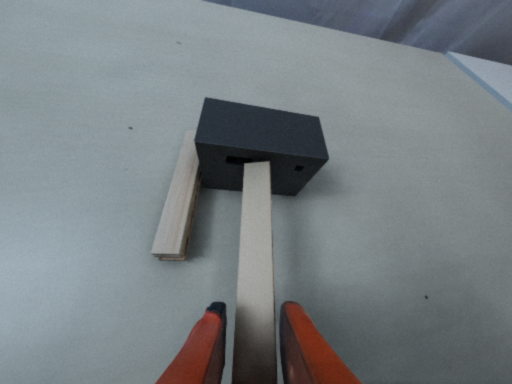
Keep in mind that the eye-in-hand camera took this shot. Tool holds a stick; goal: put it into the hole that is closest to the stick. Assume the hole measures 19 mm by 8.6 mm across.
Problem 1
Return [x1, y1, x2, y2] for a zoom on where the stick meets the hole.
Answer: [180, 130, 300, 250]
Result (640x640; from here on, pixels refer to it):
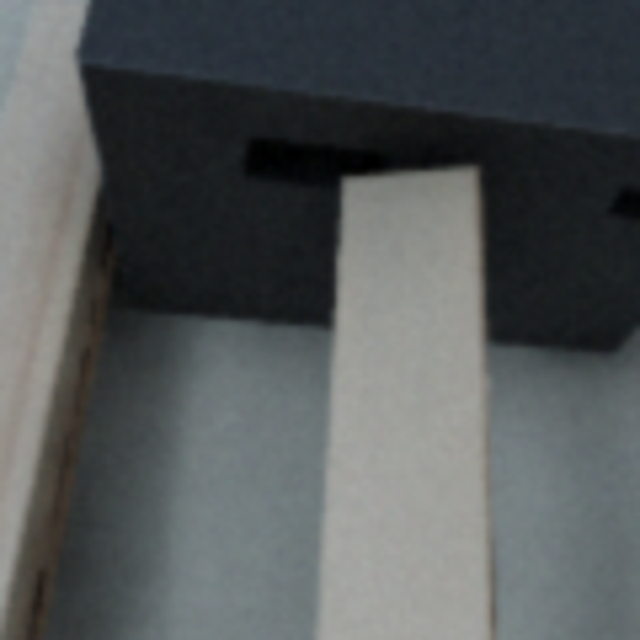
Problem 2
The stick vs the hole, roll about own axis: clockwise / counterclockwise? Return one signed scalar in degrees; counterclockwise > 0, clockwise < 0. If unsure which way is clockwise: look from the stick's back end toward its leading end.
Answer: +19
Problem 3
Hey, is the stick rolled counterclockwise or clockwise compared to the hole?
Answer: counterclockwise
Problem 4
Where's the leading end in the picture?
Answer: (413, 185)
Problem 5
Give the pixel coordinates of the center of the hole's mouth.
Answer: (319, 166)
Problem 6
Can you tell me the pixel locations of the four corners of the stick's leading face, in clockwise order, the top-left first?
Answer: (342, 175), (478, 164), (482, 195), (352, 205)
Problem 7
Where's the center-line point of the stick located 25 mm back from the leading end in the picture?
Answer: (410, 363)
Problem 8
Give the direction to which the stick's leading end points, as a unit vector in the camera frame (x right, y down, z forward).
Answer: [0.02, -0.89, 0.46]
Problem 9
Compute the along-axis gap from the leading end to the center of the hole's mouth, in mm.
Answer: 2.6 mm
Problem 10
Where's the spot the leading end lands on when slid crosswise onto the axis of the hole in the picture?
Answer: (318, 182)
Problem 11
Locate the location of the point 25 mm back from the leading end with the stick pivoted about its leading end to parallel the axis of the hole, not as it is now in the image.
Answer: (411, 364)
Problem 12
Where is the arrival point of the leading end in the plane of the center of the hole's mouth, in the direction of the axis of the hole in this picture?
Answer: (413, 169)
